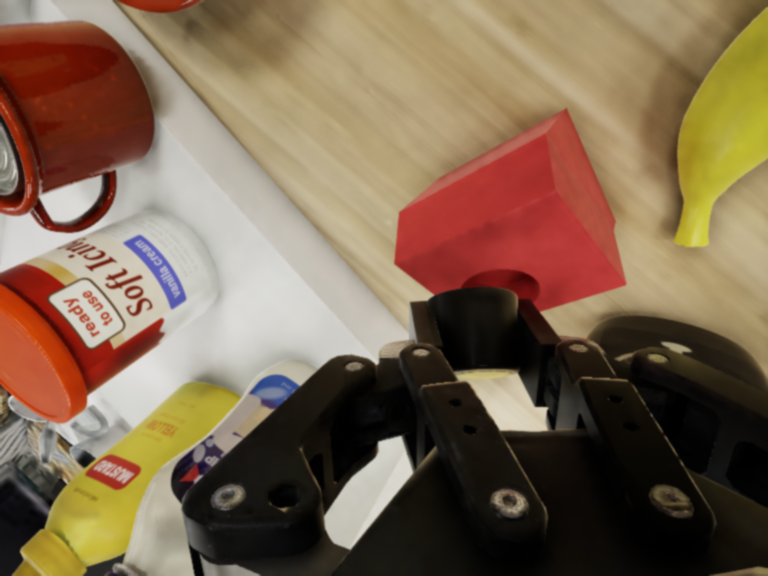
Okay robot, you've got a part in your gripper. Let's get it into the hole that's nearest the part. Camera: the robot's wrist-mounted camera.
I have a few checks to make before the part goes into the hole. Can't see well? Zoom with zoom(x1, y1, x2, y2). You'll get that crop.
zoom(310, 60, 660, 410)
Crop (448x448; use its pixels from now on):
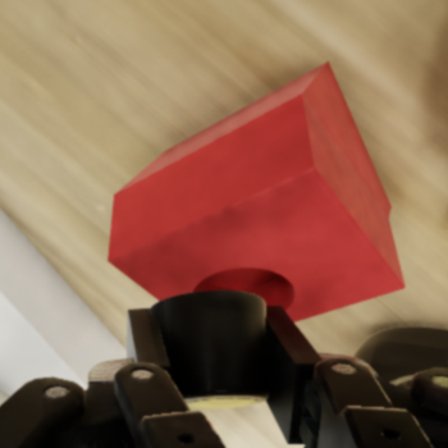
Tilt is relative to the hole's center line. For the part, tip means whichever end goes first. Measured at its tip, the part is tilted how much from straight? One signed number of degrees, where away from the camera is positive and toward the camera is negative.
-17°
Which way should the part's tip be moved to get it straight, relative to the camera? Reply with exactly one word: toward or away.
away
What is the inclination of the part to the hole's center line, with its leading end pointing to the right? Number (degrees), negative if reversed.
-3
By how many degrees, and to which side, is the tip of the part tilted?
3° to the left
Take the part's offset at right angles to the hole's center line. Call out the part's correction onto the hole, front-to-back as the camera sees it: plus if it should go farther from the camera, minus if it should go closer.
+36.0 mm
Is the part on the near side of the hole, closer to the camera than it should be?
Yes
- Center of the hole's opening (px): [242, 297]
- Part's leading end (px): [206, 308]
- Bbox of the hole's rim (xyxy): [191, 267, 294, 323]
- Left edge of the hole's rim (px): [191, 299]
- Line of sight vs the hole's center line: 56°
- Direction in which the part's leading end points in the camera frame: [-0.03, -0.95, 0.32]
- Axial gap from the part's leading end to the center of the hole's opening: 27.1 mm
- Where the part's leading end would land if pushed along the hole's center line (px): [204, 233]
